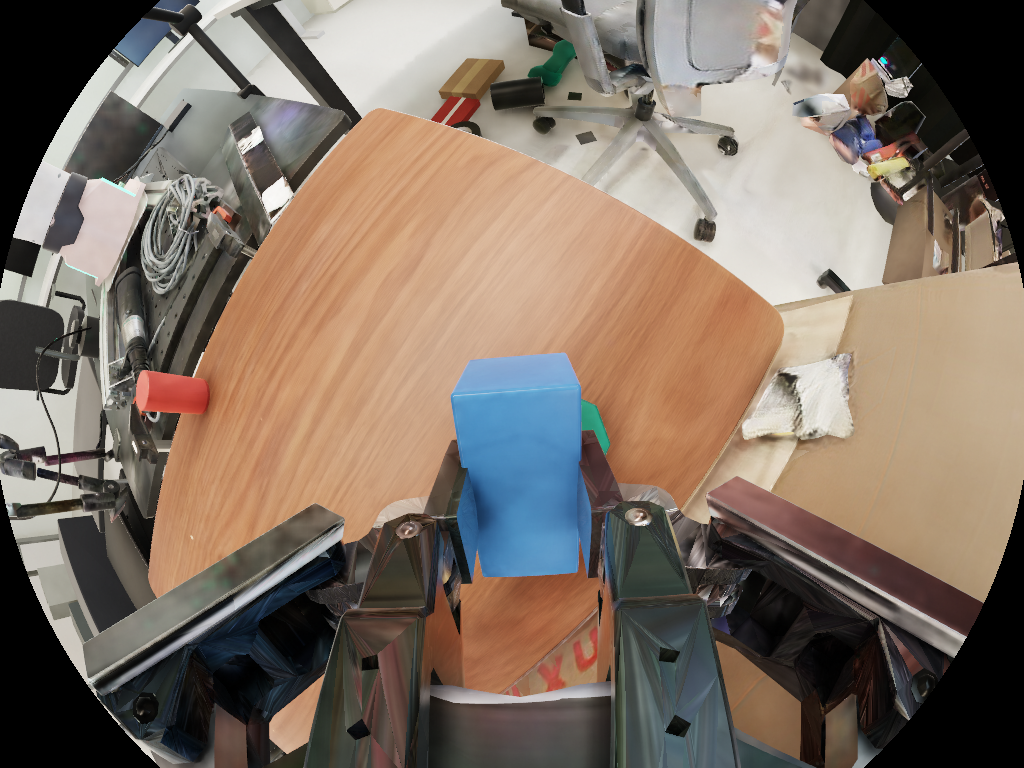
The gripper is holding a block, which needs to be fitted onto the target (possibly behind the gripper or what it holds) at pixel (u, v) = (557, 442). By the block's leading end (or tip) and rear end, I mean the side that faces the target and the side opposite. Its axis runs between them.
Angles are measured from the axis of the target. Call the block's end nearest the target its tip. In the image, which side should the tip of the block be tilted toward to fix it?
Right
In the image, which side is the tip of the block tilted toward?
Left
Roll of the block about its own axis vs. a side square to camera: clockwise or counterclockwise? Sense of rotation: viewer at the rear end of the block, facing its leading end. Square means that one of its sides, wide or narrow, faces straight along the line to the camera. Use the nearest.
Counterclockwise
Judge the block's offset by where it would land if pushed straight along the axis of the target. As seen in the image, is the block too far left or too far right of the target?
Too far left
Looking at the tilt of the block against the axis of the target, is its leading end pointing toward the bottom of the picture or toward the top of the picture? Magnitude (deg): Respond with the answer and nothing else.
Up, 24.2°
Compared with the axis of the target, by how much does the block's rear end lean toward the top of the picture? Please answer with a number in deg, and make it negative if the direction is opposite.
-24.2
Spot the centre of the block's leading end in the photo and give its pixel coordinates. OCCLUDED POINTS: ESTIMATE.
(524, 445)
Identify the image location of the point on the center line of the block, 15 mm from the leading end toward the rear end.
(524, 470)
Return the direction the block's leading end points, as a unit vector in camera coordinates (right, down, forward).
[0.03, -0.32, 0.95]
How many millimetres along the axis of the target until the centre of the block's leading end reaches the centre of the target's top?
Unclear when looking along the axis: probably 12 to 26 mm. A look from the side would help.
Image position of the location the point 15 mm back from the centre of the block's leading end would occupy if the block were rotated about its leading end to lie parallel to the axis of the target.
(517, 449)
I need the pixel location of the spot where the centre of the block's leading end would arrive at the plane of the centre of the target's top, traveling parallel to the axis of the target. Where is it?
(531, 441)
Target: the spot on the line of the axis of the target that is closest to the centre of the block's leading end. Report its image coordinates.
(554, 446)
